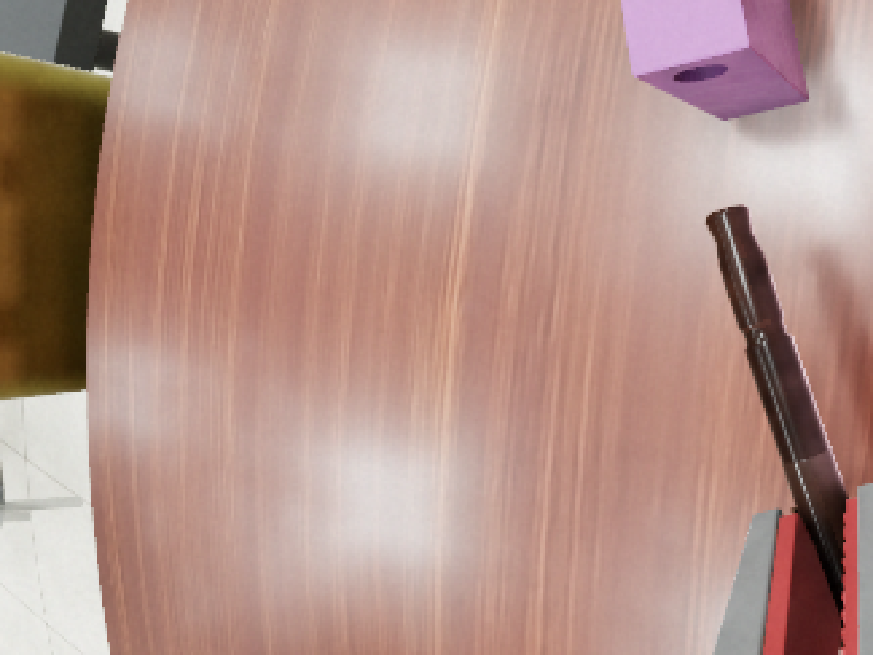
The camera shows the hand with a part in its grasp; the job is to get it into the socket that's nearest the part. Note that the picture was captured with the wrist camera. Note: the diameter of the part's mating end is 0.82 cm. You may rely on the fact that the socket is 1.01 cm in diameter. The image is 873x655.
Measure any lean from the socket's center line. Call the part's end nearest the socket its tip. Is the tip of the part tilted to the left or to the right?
The tip is tilted to the left.
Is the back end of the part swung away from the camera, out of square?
No
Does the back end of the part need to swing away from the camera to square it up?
Yes
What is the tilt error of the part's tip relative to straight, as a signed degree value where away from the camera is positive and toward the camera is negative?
+4°
